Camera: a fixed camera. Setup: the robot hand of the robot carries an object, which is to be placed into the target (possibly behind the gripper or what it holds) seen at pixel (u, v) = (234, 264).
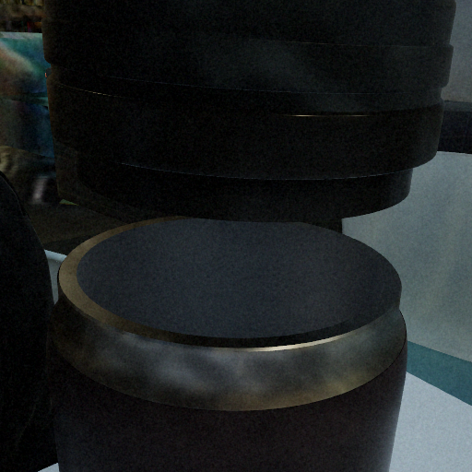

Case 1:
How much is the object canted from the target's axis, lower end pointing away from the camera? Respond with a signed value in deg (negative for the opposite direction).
0
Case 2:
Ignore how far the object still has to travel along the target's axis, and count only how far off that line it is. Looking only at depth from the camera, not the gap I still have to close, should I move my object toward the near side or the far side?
Toward the far side.
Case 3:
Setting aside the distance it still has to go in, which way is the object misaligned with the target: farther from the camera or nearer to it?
Nearer
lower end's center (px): [247, 171]
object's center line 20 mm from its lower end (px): [250, 73]
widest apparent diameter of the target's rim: 308 px
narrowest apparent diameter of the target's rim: 120 px
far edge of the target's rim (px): [236, 217]
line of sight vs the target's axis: 68°
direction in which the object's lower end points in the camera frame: [-0.06, 0.91, 0.42]
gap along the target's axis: 23 mm
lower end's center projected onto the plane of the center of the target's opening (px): [243, 268]
